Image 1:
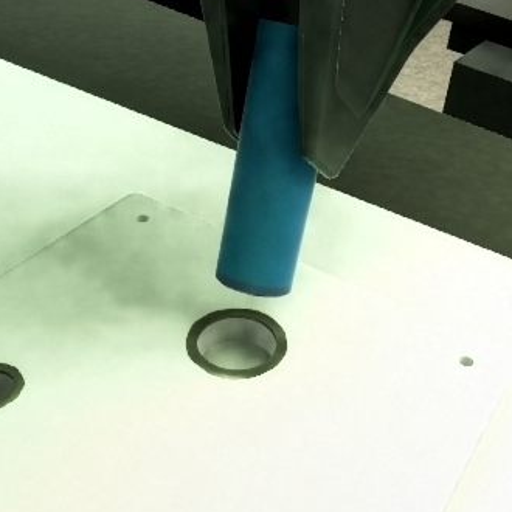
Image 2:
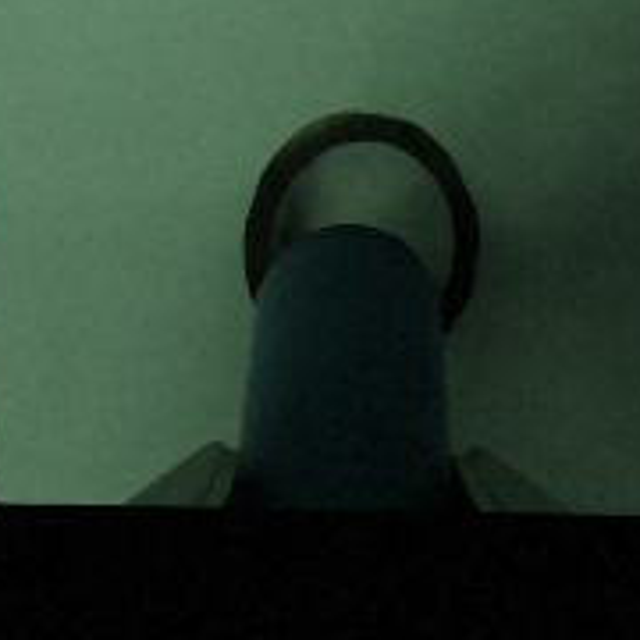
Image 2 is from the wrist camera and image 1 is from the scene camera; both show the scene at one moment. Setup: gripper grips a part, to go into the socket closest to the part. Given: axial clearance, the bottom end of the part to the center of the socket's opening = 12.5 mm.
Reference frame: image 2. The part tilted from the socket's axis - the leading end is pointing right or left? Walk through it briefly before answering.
Leading end at (347, 317)
20 mm back along its center line: (344, 450)
If it were straight, that would be at (322, 332)
The difference has a component of 22.6 px right
At about 13.13 px/mm, that's 22.6 / 13.13 = 1.7 mm
Its rear end leans asin(1.7 / 20) = 5° that way, so its leading end points left
Answer: left

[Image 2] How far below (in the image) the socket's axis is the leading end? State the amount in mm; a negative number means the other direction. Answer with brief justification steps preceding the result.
Leading end at (347, 317), socket at (361, 243)
Gap along the axis ≈ 12.5 mm
Pushed straight in, it lands at (360, 310)
Its miss has a component of 66.9 px toward the bottom of the picture
Scale that way ≈ 12.38 px/mm
Offset = 66.9 / 12.38 = 5.4 mm
Answer: +5.4

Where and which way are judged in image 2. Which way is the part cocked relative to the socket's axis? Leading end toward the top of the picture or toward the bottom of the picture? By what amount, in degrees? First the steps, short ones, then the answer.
Leading end at (347, 317)
20 mm back along its center line: (344, 450)
If it were straight, that would be at (322, 332)
The difference has a component of 120.3 px toward the bottom of the picture
At about 15.38 px/mm, that's 120.3 / 15.38 = 7.8 mm
Its rear end leans asin(7.8 / 20) = 23° that way, so its leading end points toward the top of the picture
Answer: 23° up
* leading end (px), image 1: (253, 284)
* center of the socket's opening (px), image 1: (237, 341)
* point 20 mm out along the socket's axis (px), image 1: (237, 267)
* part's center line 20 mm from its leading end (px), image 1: (272, 188)
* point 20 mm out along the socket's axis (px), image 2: (341, 248)
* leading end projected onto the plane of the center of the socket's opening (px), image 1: (252, 328)

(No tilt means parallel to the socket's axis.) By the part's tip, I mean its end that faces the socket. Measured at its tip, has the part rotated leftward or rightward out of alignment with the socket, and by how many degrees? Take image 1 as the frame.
Leftward, 9°

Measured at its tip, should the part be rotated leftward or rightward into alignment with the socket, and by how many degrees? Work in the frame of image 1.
Rightward, 9°
